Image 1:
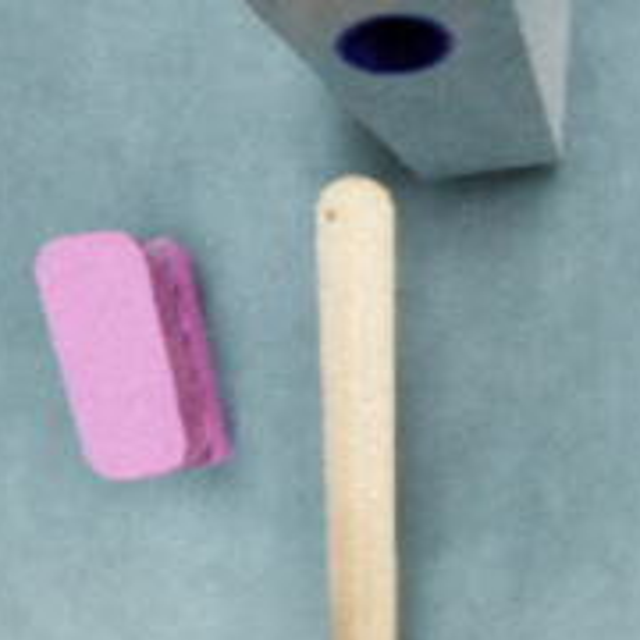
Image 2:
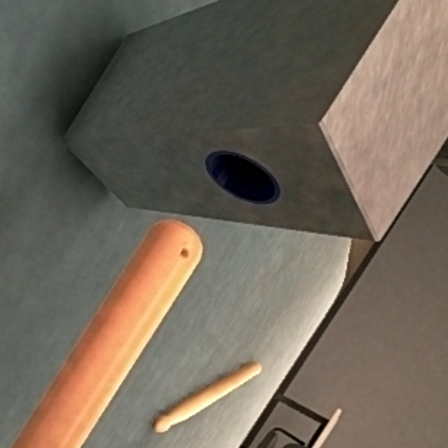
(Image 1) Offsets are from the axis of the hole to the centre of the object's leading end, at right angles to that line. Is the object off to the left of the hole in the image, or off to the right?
It's off to the left.

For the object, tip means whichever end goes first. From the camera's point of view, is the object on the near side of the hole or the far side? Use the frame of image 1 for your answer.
The far side.
